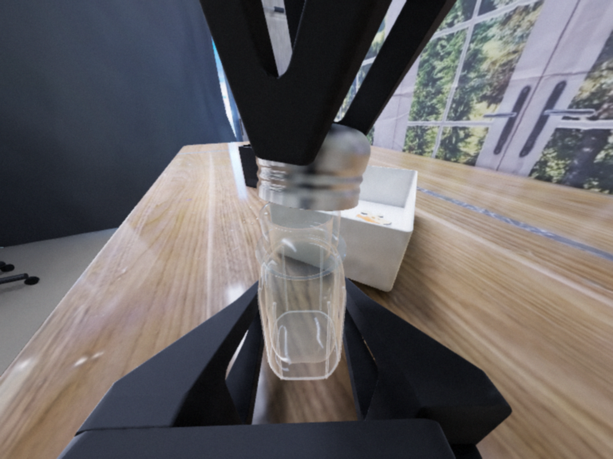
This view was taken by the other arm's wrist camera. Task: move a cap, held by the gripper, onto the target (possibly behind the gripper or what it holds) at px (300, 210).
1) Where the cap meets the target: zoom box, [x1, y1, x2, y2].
[240, 140, 420, 320]
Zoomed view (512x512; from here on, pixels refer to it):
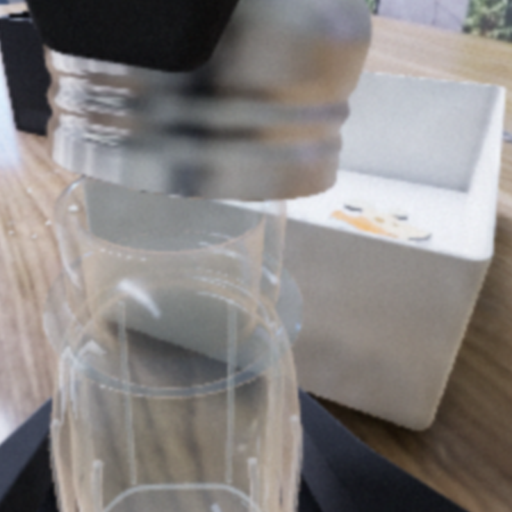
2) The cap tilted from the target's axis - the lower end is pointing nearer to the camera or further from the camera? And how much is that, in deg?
Nearer, 11°
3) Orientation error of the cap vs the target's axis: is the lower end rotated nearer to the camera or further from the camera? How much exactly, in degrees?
Nearer, 11°
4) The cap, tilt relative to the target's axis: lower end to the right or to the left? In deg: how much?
Left, 7°
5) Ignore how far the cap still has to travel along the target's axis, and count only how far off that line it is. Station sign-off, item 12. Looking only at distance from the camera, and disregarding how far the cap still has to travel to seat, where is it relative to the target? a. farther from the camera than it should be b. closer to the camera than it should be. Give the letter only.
b
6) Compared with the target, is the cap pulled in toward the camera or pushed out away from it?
Pulled in
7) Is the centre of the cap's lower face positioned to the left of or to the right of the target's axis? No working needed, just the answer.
Right
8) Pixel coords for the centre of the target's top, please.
(170, 199)
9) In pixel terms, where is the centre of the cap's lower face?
(192, 160)
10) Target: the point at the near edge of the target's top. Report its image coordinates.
(169, 264)
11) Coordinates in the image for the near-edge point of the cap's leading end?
(201, 199)
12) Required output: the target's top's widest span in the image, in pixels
232 px
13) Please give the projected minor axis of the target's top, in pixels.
108 px
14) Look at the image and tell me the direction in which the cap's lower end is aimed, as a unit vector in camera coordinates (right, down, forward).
[-0.10, 0.92, 0.37]
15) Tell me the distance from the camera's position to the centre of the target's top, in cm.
6.9 cm
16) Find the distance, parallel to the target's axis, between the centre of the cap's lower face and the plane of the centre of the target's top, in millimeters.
6.8 mm
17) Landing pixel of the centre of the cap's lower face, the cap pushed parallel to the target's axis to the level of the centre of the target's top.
(192, 210)
